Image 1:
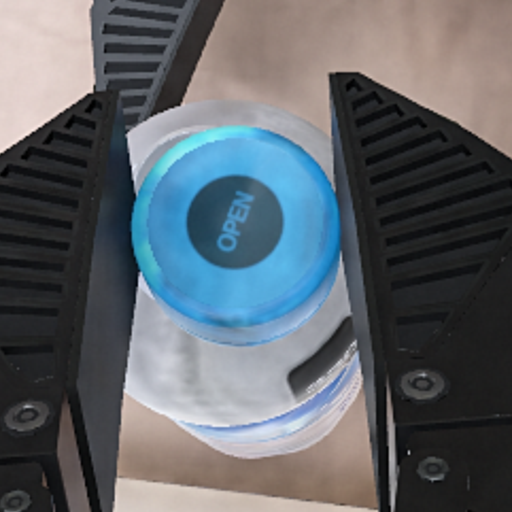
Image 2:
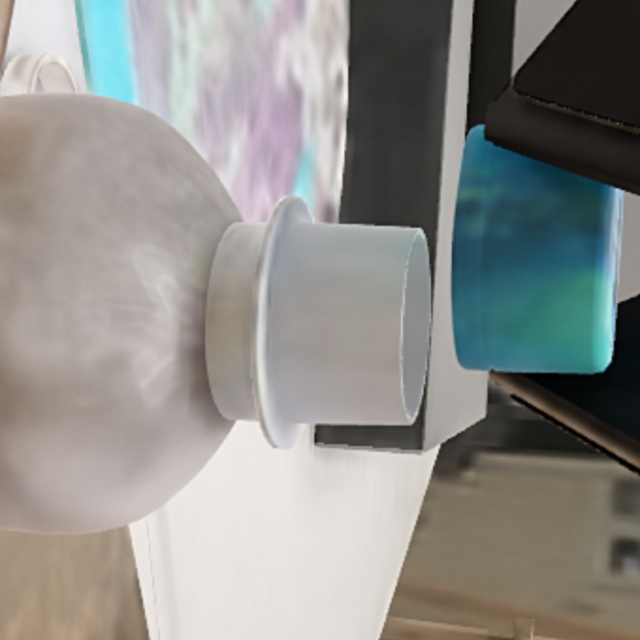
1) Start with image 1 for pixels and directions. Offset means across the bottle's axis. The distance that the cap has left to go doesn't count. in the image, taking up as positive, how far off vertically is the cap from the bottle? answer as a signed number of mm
-9 mm
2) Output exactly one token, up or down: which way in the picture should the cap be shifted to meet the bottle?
up
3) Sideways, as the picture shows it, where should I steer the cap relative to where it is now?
Further left
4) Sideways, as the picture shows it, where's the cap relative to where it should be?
Too far right
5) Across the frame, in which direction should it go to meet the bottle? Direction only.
left
